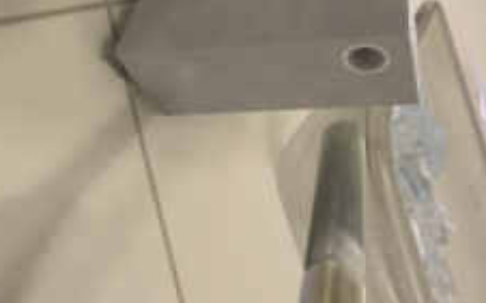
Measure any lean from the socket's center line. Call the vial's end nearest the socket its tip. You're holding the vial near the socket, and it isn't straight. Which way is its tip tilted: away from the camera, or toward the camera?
away
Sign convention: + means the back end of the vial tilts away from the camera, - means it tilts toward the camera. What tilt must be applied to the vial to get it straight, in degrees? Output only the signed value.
+26
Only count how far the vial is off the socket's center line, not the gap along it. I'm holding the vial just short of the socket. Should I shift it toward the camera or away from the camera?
I should shift it away from the camera.
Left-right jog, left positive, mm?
-7 mm
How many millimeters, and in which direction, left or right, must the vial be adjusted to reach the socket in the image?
7 mm, right
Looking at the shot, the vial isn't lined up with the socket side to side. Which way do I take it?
Right
